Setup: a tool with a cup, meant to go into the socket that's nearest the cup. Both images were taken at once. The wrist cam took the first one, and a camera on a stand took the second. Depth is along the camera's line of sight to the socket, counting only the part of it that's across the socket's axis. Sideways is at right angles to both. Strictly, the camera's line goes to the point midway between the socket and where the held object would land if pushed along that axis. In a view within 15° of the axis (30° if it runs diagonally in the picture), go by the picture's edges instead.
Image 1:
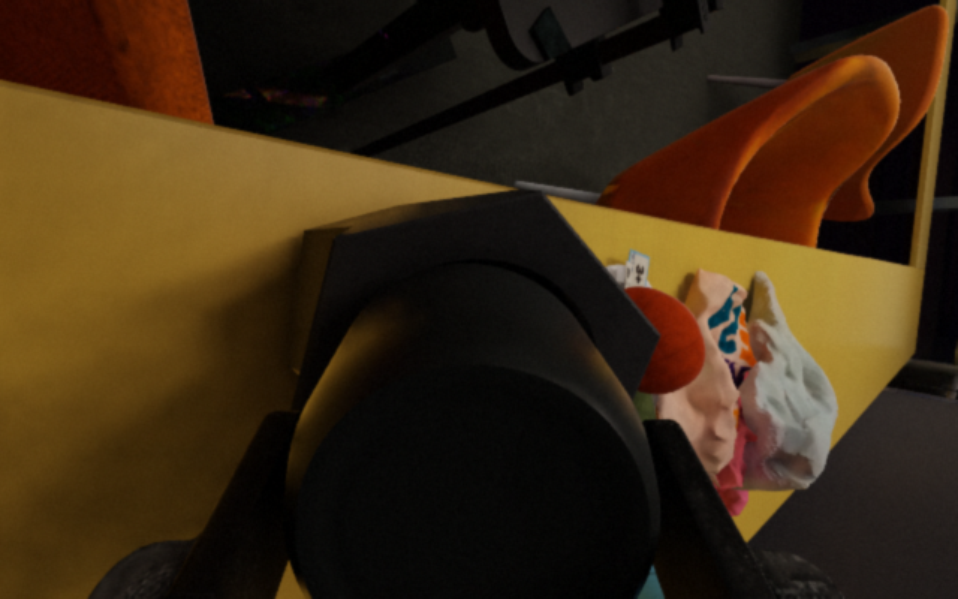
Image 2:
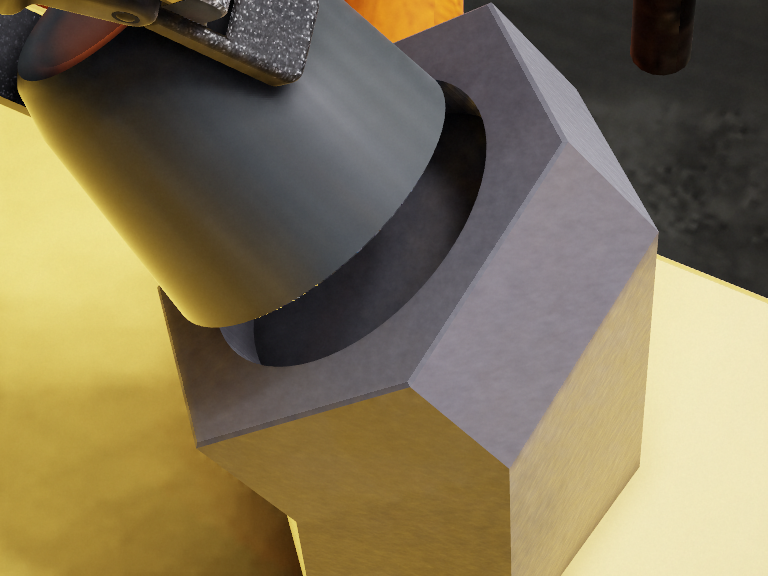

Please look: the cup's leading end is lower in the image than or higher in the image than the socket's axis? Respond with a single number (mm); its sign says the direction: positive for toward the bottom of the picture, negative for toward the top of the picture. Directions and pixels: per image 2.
1.9

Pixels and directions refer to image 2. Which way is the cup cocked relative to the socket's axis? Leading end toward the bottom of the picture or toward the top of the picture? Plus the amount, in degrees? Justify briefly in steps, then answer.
Leading end at (309, 198)
50 mm back along its center line: (166, 47)
If it were straight, that would be at (161, 70)
The difference has a component of 20.0 px toward the top of the picture
At about 4.56 px/mm, that's 20.0 / 4.56 = 4.4 mm
Its back end leans asin(4.4 / 50) = 5° that way, so its leading end points toward the bottom of the picture
Final answer: 5° down

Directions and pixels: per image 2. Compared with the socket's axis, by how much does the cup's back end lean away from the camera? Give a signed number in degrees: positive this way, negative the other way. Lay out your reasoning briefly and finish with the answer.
If it were straight, the cup would be seen about 58° from end-on
It's seen about 67° from end-on
Its back end leans 67 - 58 = 9° further from the camera, so its leading end points nearer to the camera
Final answer: 9

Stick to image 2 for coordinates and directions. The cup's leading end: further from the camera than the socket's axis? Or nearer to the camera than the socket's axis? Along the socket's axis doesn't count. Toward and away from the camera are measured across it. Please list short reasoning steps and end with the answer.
Image 2: leading end at (309, 198), socket at (345, 218)
Image 1: leading end at (467, 392), socket at (477, 380)
Let g be the gap along the axis, d the offset away from image 2's camera, and s the offset downward in image 2
s ≈ 1.9 mm
In image 2 it looks 9.3 mm out along the axis: 0.84 g + 0.54 d = 9.3
In image 1 it looks 2.9 mm out along the axis: 0.43 g - 0.63 d + 0.65 s = 2.9
Solving: g = 8.9 mm, d = 3.4 mm
Final answer: Further
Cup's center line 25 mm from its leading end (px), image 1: (468, 423)
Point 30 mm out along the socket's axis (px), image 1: (489, 428)
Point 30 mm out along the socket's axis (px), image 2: (260, 144)
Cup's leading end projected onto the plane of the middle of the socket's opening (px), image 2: (333, 219)
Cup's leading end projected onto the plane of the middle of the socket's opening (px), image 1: (465, 380)

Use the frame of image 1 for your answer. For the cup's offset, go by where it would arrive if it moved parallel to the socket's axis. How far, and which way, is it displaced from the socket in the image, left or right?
3.9 mm left

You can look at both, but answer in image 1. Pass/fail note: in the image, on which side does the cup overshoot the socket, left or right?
Left
